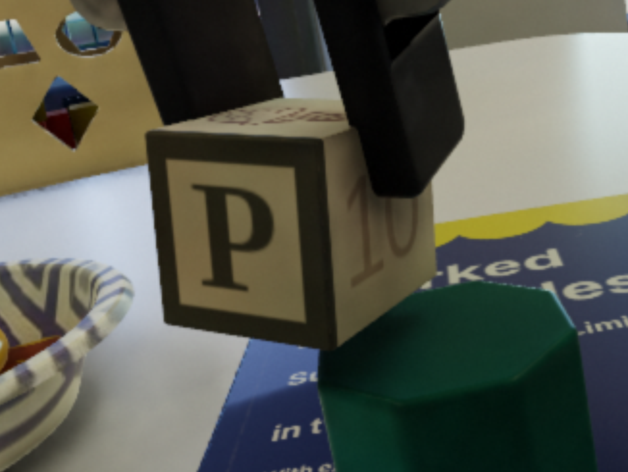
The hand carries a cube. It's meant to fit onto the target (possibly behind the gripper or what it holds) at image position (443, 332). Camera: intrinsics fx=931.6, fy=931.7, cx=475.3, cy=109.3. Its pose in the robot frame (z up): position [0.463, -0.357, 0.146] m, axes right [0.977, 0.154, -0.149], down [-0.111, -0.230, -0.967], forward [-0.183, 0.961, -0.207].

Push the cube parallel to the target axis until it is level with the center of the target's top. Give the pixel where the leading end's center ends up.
[317, 346]
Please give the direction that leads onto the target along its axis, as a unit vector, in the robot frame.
[0.00, 0.00, -1.00]
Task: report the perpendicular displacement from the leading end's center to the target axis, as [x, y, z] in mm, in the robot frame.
[19.6, 1.9, 0.0]
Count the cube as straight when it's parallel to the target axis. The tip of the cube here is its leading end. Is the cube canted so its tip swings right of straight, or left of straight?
Left
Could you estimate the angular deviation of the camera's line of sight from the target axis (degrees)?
65
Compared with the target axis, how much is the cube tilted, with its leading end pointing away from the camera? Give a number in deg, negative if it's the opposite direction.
-1
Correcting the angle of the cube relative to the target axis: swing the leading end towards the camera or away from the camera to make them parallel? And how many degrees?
1° away
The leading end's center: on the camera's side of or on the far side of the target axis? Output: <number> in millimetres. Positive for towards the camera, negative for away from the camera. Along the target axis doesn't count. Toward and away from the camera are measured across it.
-4.7
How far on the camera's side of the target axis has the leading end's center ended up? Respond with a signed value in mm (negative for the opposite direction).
-4.7
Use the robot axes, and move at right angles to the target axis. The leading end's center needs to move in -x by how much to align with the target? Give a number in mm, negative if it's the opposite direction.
-19.6
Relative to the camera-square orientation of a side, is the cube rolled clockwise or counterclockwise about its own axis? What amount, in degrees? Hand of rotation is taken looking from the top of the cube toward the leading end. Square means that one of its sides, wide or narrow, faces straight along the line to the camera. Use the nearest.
36° clockwise
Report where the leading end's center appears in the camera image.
[307, 299]
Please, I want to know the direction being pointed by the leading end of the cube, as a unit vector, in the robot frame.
[-0.10, -0.06, -0.99]
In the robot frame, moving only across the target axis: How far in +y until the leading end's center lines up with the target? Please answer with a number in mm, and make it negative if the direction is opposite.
1.9
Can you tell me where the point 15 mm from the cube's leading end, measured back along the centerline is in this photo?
[300, 204]
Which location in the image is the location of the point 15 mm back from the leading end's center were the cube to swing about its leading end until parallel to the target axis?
[289, 206]
